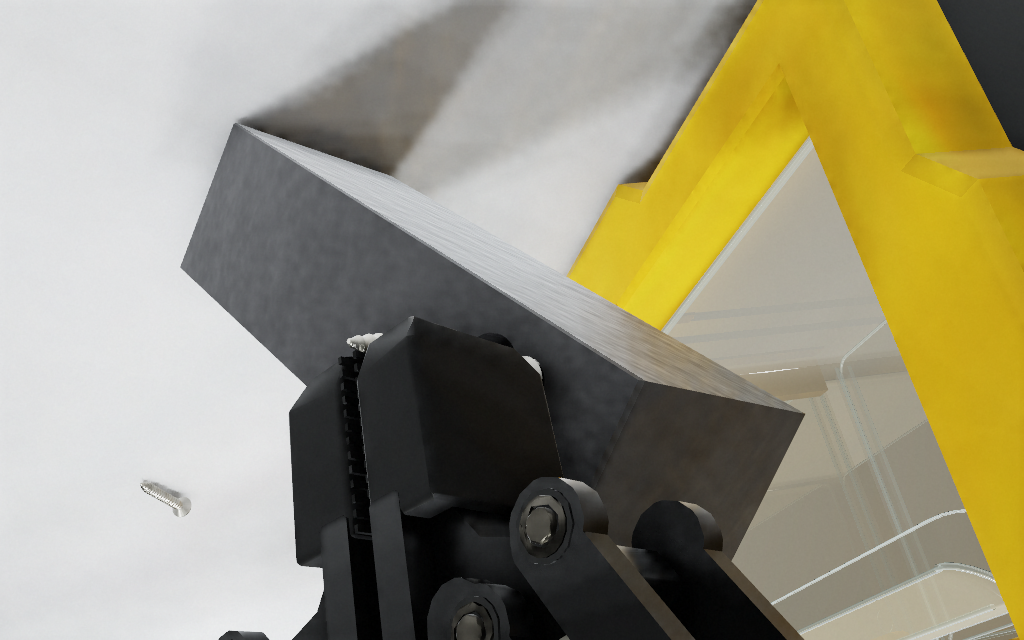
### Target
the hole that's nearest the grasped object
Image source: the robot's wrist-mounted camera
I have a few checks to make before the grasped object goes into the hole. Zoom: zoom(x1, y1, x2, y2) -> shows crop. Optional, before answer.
zoom(300, 140, 710, 550)
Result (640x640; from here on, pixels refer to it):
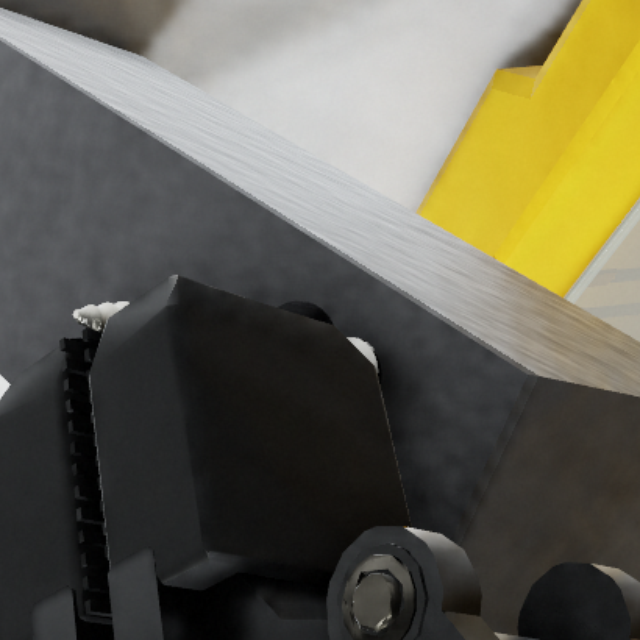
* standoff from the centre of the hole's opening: 0.3 mm
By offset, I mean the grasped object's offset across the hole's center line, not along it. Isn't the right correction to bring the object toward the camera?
No
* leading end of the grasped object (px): (348, 383)
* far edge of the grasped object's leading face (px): (315, 377)
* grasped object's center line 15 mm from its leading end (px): (198, 345)
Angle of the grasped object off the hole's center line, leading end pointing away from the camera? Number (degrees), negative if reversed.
0
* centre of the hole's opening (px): (291, 367)
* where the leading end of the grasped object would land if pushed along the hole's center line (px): (351, 383)
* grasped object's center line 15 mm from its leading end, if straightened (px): (195, 356)
